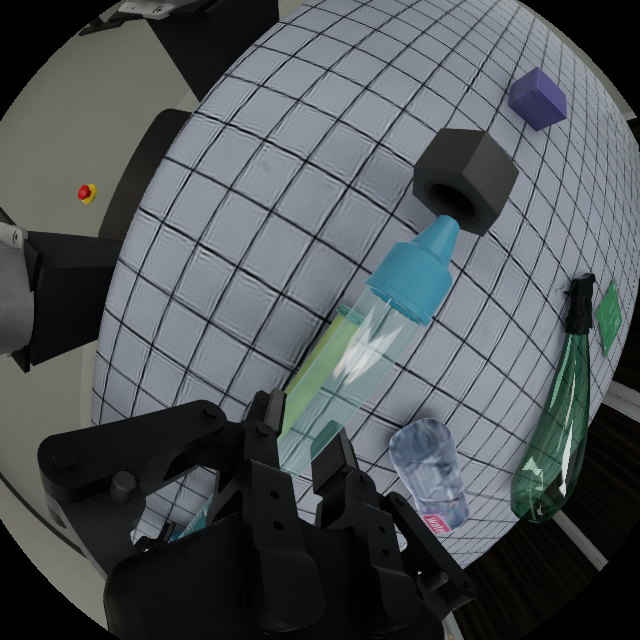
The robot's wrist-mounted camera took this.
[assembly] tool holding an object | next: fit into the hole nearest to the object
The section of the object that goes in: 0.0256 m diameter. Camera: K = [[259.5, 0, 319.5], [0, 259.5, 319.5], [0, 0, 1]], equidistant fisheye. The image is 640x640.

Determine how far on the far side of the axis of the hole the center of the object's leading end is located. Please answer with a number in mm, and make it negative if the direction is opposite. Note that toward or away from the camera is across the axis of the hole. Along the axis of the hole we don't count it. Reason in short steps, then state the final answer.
Leading end at (450, 221), hole at (451, 203)
Gap along the axis ≈ 14.4 mm
Pushed straight in, it lands at (462, 200)
Its miss has a component of 8.4 px nearer to the camera
Scale that way ≈ 1.0 px/mm
Offset = 8.4 / 1.0 = 8.4 mm
Answer: -8.4
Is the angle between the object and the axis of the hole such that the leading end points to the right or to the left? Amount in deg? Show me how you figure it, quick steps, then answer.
Leading end at (450, 221)
50 mm back along its center line: (392, 309)
If it were straight, that would be at (393, 310)
The difference has a component of 1.5 px to the left
At about 2.3 px/mm, that's 1.5 / 2.3 = 0.7 mm
Its back end leans asin(0.7 / 50) = 1° that way, so its leading end points to the right
Answer: Right, 1°
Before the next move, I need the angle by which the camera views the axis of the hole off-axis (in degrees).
59°
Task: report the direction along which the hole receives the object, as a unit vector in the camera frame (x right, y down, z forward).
[0.56, -0.82, -0.12]
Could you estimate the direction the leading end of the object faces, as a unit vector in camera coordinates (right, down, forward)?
[0.57, -0.81, -0.12]
